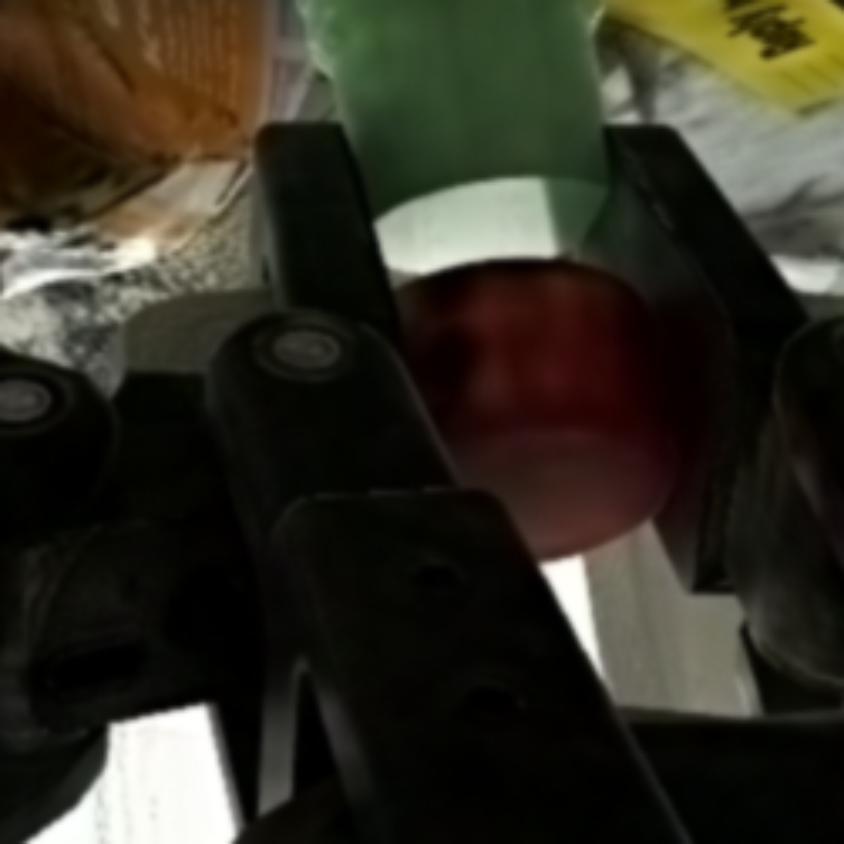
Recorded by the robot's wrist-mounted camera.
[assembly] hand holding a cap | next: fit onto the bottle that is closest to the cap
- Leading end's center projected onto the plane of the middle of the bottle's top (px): (465, 193)
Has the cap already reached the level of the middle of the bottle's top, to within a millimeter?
No
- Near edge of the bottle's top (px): (482, 181)
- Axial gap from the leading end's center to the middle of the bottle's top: 0.012 m
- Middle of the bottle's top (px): (490, 228)
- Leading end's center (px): (491, 343)
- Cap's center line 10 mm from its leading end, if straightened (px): (513, 472)
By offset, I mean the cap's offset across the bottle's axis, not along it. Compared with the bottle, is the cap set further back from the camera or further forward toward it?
Further forward
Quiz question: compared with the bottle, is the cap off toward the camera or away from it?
Toward it
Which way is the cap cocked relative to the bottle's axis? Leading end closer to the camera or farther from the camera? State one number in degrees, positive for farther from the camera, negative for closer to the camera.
15
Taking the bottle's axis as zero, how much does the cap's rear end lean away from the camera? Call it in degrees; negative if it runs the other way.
-15
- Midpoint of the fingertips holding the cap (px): (450, 221)
